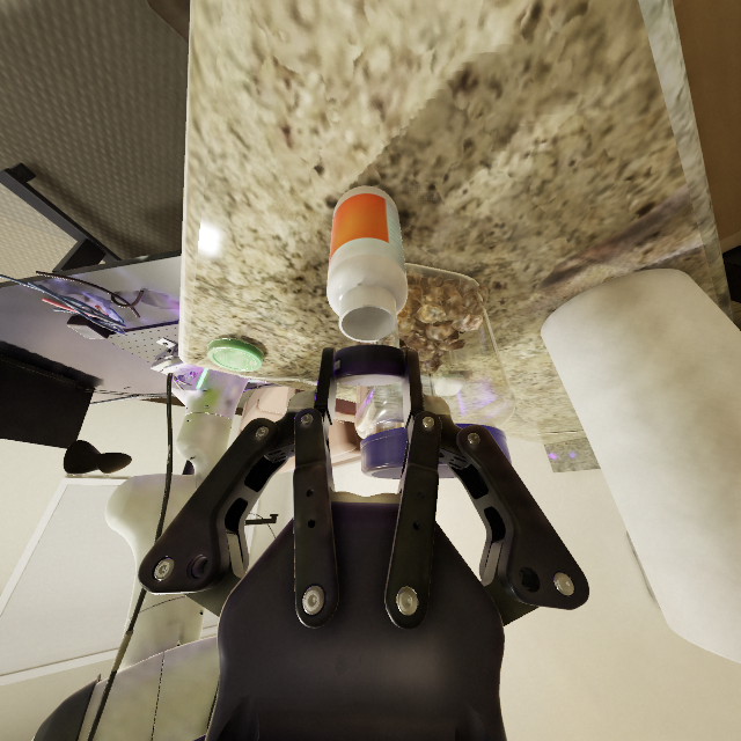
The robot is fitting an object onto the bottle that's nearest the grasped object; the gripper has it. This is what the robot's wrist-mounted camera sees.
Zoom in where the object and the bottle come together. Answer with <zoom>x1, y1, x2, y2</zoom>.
<zoom>300, 250, 440, 390</zoom>
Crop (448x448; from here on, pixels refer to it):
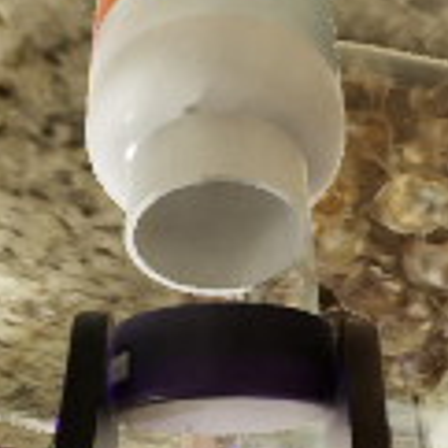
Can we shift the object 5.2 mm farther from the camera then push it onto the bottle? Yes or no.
No. That move goes the wrong way. Swing the object's back end 15.9° closer to the camera, pivoting on its leading end. Move the object 5.2 mm closer to the camera. Then slide it straight on.
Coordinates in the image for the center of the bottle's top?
(218, 241)
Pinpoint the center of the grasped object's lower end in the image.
(221, 335)
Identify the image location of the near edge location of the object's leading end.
(221, 299)
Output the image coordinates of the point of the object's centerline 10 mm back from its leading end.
(222, 390)
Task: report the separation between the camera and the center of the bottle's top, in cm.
14.7 cm
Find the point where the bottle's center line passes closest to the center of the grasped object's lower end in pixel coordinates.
(219, 319)
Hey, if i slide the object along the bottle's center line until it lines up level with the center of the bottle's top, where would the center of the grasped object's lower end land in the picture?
(220, 258)
